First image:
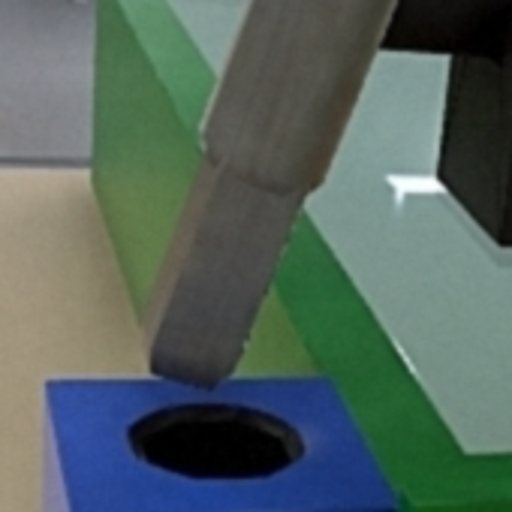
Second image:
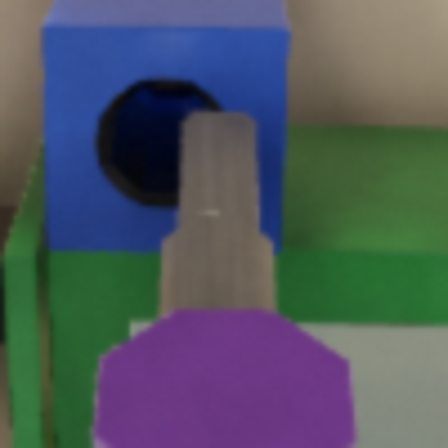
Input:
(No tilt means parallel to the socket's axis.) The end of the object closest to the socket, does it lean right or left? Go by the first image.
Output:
It leans left.
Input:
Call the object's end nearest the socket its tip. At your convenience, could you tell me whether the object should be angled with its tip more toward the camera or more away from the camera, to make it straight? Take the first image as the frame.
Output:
Away
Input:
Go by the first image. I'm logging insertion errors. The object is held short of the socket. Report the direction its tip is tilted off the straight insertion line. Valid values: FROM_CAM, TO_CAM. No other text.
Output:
TO_CAM
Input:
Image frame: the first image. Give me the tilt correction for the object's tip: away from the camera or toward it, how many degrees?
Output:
Away from the camera, 2.9°
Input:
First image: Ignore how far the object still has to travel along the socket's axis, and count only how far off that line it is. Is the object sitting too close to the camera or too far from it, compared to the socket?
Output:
Too far
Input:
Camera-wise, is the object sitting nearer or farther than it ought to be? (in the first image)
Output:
farther
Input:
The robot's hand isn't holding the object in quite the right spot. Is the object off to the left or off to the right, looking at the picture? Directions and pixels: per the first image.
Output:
It's off to the left.
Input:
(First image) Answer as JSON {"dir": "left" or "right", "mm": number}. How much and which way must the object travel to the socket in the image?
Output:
{"dir": "right", "mm": 4}
